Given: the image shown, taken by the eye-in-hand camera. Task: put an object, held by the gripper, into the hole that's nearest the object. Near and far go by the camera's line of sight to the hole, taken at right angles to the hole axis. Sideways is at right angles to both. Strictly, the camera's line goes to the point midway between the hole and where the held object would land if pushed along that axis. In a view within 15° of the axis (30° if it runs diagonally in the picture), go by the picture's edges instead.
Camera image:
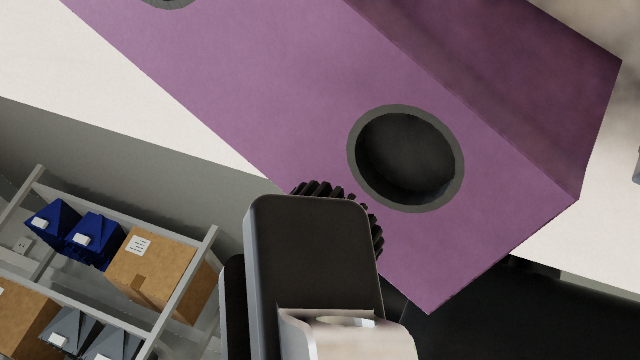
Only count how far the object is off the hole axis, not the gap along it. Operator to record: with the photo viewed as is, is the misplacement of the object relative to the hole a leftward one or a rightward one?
Leftward
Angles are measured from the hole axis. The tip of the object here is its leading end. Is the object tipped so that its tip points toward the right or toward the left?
Its tip points toward the right.
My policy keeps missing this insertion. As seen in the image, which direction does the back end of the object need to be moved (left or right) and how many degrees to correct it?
Right, 2 degrees
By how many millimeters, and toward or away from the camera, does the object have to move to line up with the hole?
1 mm away from the camera.
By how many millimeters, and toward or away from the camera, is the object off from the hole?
1 mm toward the camera.
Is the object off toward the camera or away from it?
toward
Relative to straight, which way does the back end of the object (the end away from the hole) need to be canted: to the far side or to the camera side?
Camera side
